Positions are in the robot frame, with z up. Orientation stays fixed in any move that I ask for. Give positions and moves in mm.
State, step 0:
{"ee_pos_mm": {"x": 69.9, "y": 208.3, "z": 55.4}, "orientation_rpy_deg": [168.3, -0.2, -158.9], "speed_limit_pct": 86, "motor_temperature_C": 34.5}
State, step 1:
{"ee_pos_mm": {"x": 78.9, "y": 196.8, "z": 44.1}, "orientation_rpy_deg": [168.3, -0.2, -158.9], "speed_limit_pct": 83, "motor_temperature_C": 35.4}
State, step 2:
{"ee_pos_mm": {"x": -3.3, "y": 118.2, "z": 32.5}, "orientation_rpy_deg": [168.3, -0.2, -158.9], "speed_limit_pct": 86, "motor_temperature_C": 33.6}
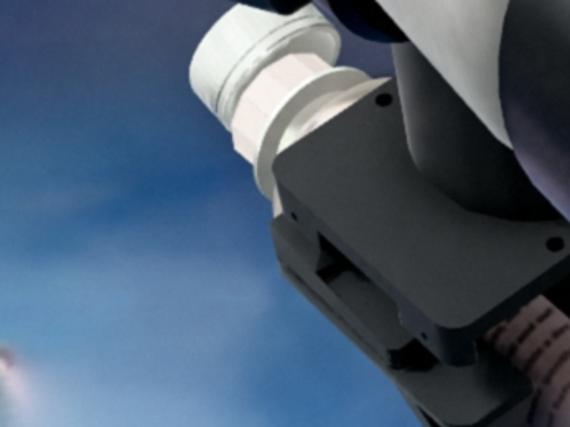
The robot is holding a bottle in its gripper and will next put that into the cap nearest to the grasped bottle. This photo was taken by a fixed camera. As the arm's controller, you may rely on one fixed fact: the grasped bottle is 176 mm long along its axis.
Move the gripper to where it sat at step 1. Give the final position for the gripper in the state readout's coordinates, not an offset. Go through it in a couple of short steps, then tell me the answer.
Now at {"x": -3.3, "y": 118.2, "z": 32.5}
Move by {"x": 82.2, "y": 78.6, "z": 11.6}
x: -3.3 + 82.2 = 78.9
y: 118.2 + 78.6 = 196.8
z: 32.5 + 11.6 = 44.1
So: {"x": 78.9, "y": 196.8, "z": 44.1}

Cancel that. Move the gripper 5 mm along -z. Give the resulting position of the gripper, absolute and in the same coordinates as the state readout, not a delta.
{"x": -3.3, "y": 118.2, "z": 27.5}
